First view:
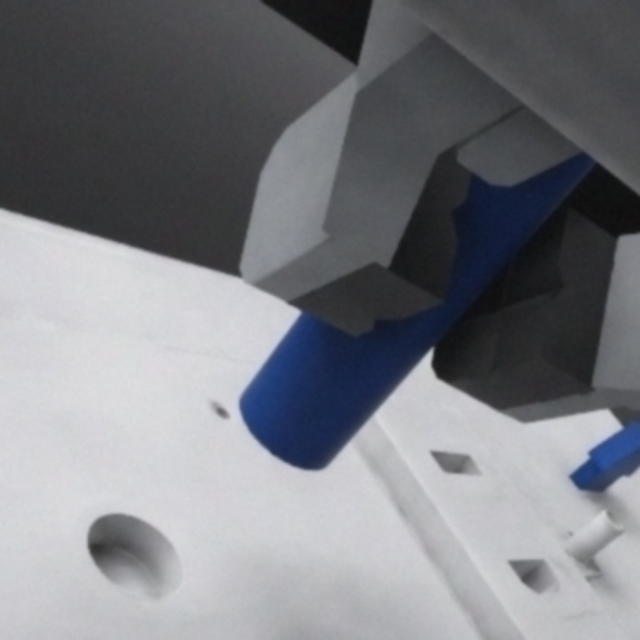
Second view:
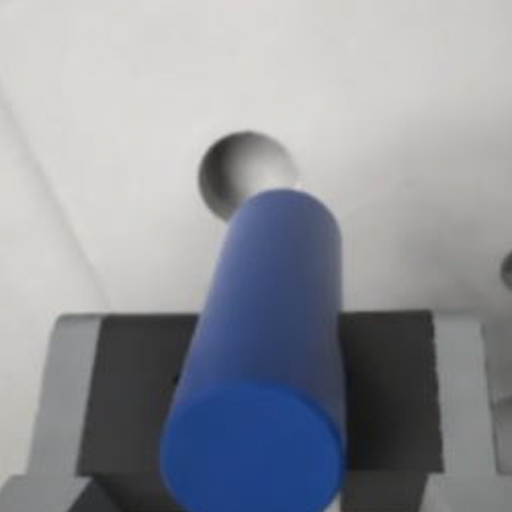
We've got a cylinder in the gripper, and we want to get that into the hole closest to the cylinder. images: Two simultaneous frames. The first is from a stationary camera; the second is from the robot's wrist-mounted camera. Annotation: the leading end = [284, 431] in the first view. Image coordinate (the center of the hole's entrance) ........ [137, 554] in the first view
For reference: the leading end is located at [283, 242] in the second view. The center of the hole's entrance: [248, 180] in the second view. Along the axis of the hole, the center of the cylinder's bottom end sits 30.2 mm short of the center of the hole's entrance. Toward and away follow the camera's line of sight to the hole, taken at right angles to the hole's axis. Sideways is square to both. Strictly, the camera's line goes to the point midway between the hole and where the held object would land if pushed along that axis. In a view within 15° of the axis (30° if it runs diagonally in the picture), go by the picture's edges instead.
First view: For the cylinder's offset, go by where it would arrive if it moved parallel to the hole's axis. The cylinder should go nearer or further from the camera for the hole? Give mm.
Nearer, 4.8 mm.
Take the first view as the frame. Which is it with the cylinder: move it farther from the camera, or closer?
Move it closer to the camera, 4.8 mm.
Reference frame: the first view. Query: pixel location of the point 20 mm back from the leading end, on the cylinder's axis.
[374, 319]
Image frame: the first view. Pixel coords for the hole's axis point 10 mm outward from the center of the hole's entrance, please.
[168, 513]
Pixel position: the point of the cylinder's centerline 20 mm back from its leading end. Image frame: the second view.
[274, 309]
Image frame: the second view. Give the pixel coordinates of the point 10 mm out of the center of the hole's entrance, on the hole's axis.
[243, 200]
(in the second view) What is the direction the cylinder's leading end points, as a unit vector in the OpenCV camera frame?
[0.03, -0.31, 0.95]
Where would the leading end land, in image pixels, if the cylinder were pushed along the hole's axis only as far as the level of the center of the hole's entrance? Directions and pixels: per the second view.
[293, 174]
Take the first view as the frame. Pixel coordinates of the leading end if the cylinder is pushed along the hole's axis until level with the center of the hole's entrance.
[178, 562]
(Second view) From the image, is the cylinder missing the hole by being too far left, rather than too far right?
No
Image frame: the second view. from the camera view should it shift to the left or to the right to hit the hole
to the left
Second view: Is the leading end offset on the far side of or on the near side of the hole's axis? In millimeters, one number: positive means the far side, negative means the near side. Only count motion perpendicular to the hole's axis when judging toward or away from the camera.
-2.7
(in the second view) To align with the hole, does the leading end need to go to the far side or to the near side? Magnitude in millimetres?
2.7 mm to the far side
